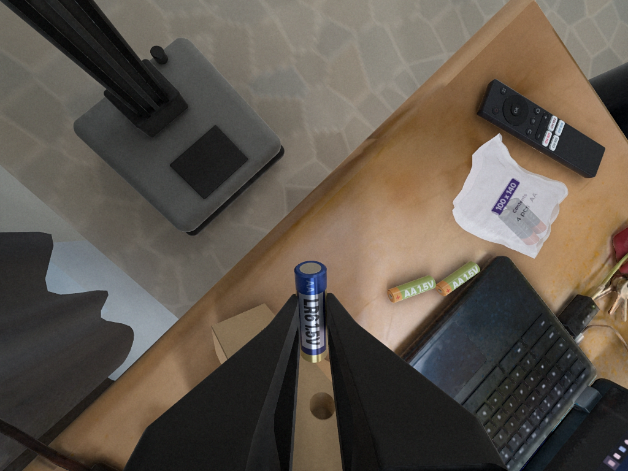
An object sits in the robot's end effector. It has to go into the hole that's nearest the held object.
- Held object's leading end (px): (314, 352)
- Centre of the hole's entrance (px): (322, 405)
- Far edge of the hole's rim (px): (322, 392)
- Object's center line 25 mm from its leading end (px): (312, 313)
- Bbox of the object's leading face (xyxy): [300, 341, 327, 364]
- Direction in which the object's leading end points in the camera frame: [0.03, 0.92, 0.38]
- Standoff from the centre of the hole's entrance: 41 mm
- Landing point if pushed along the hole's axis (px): (311, 401)

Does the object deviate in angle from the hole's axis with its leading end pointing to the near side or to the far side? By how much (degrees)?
1° to the near side

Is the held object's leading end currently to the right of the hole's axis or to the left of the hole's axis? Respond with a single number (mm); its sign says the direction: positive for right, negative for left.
-6

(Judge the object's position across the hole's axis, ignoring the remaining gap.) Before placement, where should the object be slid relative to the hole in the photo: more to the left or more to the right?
It should be slid more to the right.

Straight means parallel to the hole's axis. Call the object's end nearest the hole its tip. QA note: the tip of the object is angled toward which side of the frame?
Right

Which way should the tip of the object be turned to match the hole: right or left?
Left

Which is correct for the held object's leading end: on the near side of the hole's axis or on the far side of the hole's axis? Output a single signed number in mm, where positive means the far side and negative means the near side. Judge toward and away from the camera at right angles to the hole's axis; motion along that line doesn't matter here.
1

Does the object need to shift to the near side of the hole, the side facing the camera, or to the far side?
near
